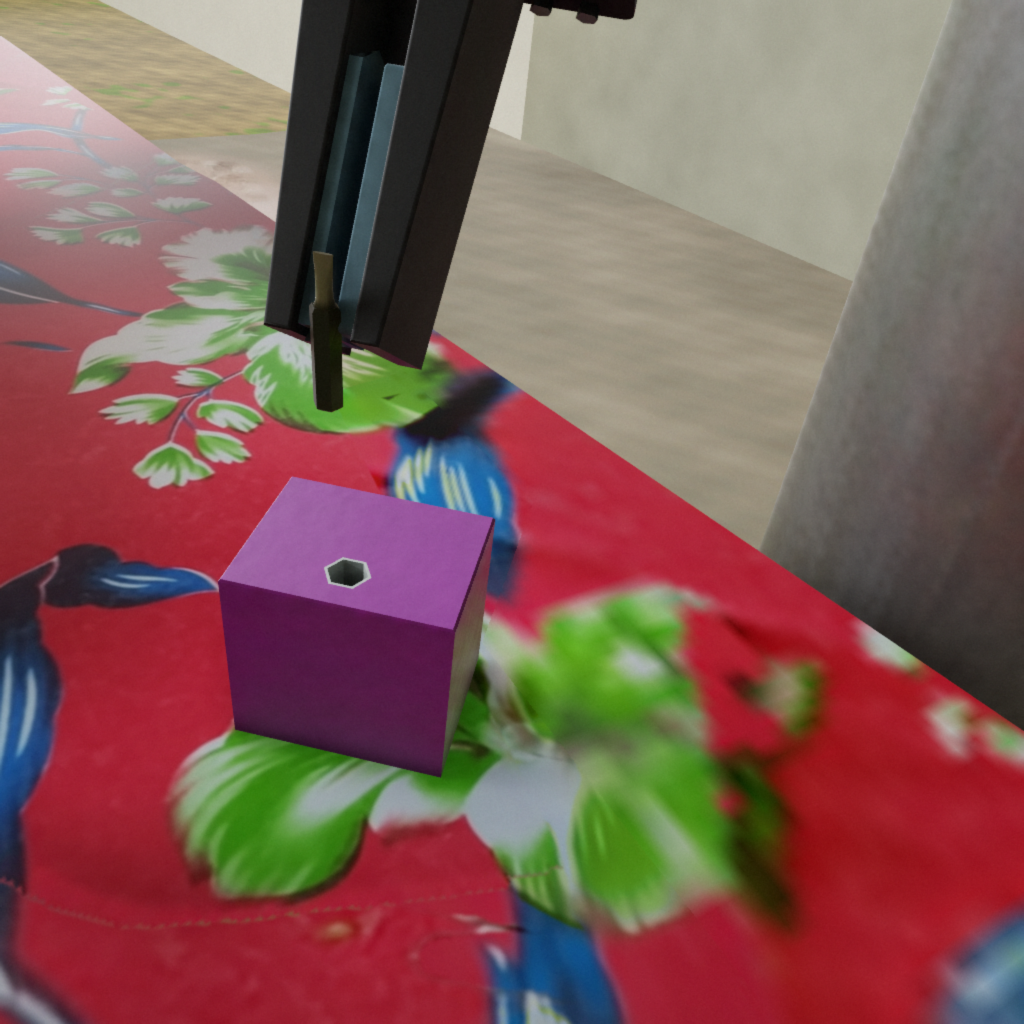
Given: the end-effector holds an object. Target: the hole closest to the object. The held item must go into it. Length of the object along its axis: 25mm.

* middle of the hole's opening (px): [347, 572]
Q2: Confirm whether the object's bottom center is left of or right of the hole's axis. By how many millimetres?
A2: left, 2.8 mm
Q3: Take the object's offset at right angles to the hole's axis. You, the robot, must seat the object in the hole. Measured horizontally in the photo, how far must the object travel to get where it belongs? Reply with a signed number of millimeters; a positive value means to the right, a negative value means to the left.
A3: +2.8 mm
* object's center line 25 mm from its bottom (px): [322, 253]
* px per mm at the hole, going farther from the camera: 3.8
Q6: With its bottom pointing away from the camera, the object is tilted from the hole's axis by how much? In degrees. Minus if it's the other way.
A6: 4
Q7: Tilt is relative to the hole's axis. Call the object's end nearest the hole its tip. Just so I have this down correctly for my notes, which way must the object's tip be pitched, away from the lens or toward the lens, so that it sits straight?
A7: Toward
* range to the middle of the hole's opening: 16.3 cm
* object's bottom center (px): [328, 405]
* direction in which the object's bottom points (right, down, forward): [-0.10, 0.75, 0.65]
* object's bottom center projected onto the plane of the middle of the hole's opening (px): [331, 572]
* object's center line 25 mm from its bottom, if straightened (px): [326, 248]
